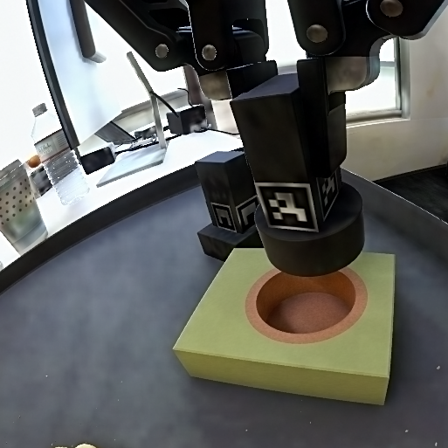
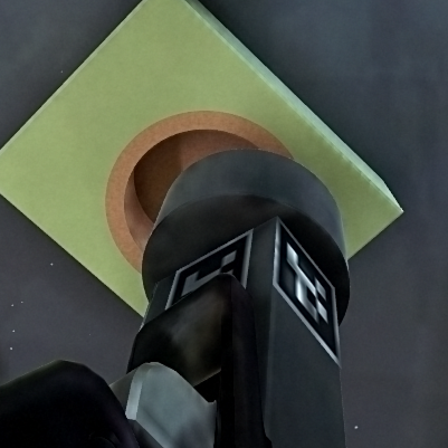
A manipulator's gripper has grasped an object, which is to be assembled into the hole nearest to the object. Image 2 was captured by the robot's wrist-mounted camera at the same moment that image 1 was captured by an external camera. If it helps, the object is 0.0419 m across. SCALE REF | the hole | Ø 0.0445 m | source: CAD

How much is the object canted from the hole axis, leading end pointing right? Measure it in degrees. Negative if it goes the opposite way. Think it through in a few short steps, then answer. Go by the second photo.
Leading end at [250, 229]
10 mm back along its center line: [246, 257]
If it were straight, that would be at [252, 253]
The difference has a component of 6.0 px left
At about 4.68 px/mm, that's 6.0 / 4.68 = 1.3 mm
Its back end leans asin(1.3 / 10) = 7° that way, so its leading end points right
Final answer: 7

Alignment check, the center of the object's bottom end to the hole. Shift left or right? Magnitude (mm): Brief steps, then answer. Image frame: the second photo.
Leading end at [250, 229], hole at [205, 207]
Gap along the axis ≈ 21.3 mm
Pushed straight in, it lands at [245, 189]
Its miss has a component of 40.6 px right
Scale that way ≈ 3.72 px/mm
Offset = 40.6 / 3.72 = 10.9 mm
Final answer: 10.9 mm left

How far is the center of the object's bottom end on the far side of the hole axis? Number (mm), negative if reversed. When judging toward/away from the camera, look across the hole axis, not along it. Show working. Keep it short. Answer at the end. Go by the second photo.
The second photo: leading end at [250, 229], hole at [205, 207]
The first photo: leading end at [314, 240], hole at [305, 295]
Let g be the gap along the axis, d the offset away from the second photo's camera, and s the offset to the right in the second photo
s ≈ 10.9 mm
In the second photo it looks 4.4 mm out along the axis: 0.46 g + 0.89 d - 0.07 s = 4.4
In the first photo it looks 22.3 mm out along the axis: 0.74 g - 0.59 d + 0.31 s = 22.3
Solving: g = 21.4 mm, d = -5.3 mm
Final answer: -5.3

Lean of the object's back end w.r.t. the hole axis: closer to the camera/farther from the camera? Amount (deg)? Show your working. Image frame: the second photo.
If it were straight, the object would be seen about 29° from end-on
It's seen about 35° from end-on
Its back end leans 35 - 29 = 6° farther from the camera, so its leading end points closer to the camera
Final answer: 6° farther
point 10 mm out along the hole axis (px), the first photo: [302, 277]
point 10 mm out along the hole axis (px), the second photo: [204, 225]
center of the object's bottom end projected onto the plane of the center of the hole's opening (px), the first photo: [319, 279]
